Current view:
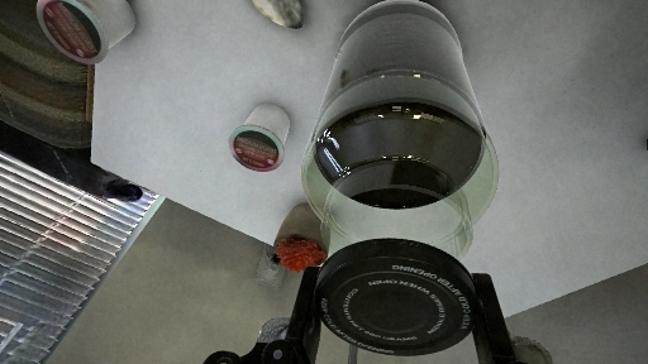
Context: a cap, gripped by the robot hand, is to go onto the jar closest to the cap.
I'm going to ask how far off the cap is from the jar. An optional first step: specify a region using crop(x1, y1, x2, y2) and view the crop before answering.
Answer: crop(250, 114, 500, 364)
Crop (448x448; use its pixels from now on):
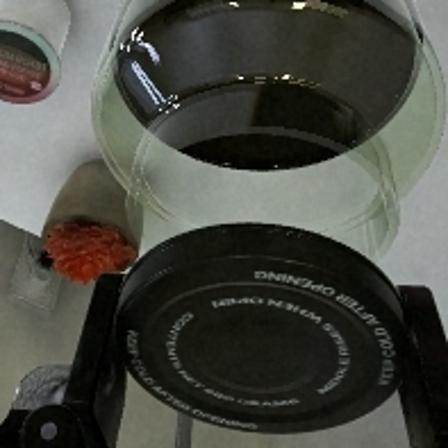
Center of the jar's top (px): (256, 223)
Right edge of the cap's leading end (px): (404, 332)
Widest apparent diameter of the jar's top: 276 px
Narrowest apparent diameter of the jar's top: 171 px
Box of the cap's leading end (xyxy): [118, 221, 405, 401]
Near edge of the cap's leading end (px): (256, 221)
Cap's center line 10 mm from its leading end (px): (255, 359)
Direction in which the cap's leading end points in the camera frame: [0.16, -0.57, 0.81]
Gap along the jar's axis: 0.0103 m
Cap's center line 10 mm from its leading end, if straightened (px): (254, 362)
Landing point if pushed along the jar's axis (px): (255, 285)
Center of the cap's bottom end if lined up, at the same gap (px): (256, 261)

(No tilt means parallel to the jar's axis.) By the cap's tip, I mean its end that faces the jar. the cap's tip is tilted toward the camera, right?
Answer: no

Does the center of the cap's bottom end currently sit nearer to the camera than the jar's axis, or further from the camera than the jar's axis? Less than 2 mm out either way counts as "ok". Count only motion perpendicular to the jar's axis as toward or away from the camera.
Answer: Further

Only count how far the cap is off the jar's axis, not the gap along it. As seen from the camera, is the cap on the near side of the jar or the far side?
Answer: far

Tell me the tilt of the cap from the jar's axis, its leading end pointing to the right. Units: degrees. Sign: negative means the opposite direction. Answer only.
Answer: -1
